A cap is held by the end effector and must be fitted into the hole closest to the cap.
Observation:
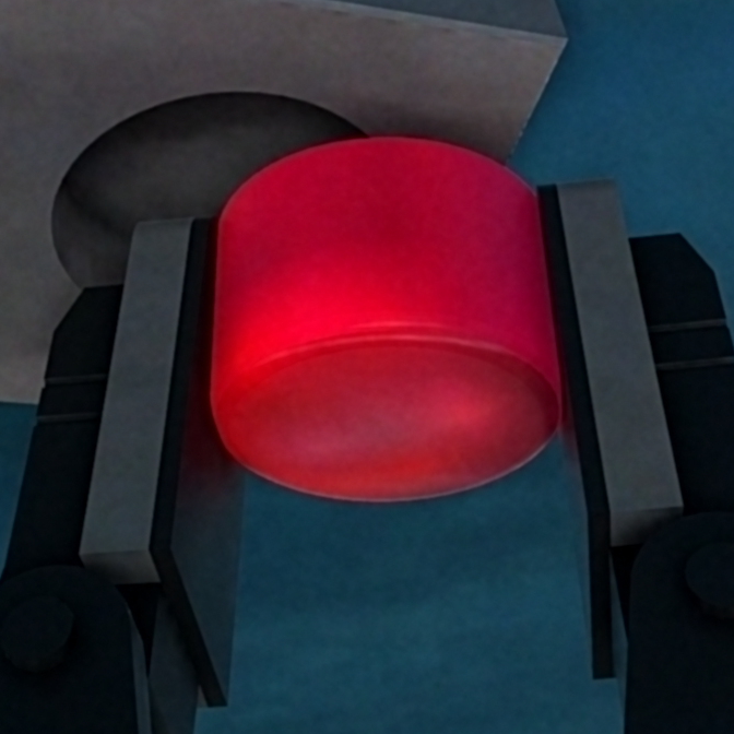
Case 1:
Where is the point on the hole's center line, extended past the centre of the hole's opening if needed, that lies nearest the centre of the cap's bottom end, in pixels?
(232,260)
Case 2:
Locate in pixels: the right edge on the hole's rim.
(400,198)
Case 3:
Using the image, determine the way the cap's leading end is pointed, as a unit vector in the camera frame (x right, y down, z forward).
[-0.02, -0.82, 0.58]
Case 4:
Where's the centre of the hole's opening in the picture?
(228,224)
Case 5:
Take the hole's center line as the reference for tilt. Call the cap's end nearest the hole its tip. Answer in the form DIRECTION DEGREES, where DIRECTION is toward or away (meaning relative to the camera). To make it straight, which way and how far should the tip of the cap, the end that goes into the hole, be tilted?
away 7
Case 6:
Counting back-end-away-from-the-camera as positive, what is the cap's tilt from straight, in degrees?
7 degrees
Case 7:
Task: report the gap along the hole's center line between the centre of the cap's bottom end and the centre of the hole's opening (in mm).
4.5 mm
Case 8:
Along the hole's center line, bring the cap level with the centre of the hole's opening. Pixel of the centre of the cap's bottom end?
(375,208)
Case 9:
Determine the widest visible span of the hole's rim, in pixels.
350 px
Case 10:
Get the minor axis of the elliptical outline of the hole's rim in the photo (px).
243 px
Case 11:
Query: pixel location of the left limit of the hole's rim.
(55,250)
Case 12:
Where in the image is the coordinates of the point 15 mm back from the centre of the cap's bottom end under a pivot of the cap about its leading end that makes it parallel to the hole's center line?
(408,372)
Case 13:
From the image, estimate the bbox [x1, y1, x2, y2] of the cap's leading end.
[217, 137, 547, 332]
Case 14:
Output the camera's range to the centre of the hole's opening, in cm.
14.1 cm
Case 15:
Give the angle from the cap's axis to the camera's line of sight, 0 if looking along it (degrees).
54 deg
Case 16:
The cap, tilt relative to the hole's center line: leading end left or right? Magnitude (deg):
Right, 7 deg
